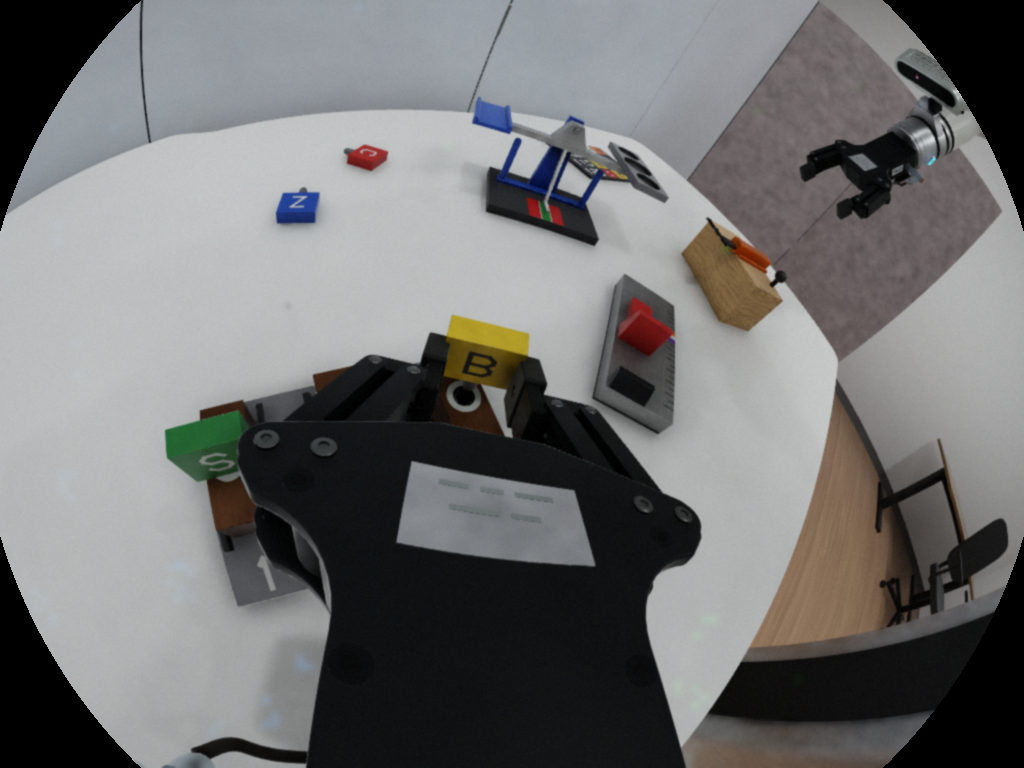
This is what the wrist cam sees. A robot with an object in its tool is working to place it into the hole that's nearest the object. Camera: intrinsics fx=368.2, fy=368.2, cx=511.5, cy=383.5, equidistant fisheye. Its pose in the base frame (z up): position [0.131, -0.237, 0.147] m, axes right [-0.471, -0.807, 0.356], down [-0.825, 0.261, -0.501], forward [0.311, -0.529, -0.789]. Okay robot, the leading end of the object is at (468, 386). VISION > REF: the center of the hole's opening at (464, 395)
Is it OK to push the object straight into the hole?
Not yet. Swing the object's tail end 3 degrees right and 4 degrees away from the camera, pivoting on its leading end. Move the object 4 mm toward the camera. Then push it straight in.
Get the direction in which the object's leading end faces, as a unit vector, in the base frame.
[0.01, -0.09, -1.00]
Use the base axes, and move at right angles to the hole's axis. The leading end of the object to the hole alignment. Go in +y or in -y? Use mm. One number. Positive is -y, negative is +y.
-3
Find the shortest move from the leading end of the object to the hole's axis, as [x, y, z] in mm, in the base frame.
[-2.4, 2.6, 0.0]
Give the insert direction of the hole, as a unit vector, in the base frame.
[0.00, 0.00, -1.00]
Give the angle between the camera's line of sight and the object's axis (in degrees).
30 degrees
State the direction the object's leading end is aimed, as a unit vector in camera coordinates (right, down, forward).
[-0.29, 0.47, 0.83]
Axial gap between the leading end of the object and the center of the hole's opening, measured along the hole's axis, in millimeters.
2 mm
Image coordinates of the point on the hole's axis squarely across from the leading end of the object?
(465, 393)
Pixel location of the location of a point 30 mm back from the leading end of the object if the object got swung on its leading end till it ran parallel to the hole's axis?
(492, 340)
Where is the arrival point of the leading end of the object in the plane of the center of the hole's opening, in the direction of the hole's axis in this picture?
(467, 388)
